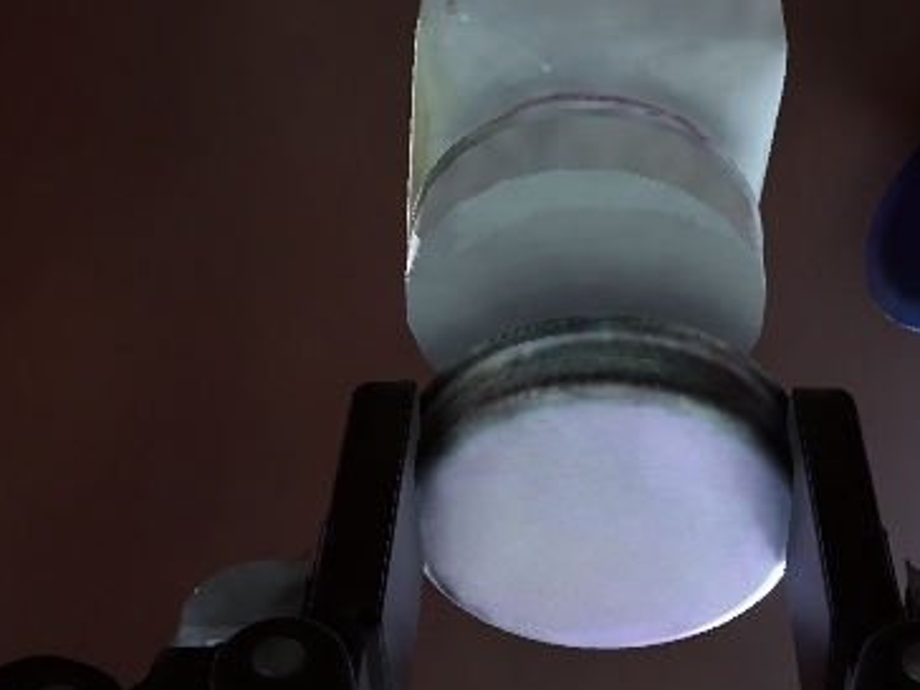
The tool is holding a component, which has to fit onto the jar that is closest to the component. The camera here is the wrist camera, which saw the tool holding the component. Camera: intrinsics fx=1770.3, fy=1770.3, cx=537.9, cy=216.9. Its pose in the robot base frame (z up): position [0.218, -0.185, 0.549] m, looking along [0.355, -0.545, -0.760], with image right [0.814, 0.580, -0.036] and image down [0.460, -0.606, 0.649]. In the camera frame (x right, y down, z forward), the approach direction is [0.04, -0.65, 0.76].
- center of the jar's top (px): [584, 308]
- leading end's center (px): [603, 456]
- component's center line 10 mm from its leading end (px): [603, 525]
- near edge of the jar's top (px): [585, 167]
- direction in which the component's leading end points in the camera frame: [0.03, -0.64, 0.77]
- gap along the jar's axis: 5 mm
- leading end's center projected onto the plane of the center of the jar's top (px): [604, 425]

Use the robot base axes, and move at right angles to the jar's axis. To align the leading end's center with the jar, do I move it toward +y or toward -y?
+y

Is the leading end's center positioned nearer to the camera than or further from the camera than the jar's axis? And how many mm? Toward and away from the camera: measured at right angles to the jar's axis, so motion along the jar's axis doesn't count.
further, 18 mm

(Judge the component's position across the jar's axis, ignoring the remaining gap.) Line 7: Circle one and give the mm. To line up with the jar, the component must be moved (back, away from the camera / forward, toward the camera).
Forward, toward the camera, 18 mm

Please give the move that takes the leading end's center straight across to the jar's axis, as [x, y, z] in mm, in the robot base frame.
[-12.7, 13.4, 0.0]

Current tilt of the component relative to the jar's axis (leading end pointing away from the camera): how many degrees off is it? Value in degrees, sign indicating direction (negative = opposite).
1

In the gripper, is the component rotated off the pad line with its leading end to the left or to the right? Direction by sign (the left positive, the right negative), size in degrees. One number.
0

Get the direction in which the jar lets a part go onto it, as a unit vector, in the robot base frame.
[0.00, 0.00, -1.00]

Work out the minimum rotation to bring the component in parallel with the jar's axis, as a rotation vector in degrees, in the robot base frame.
[1, 0, 0]
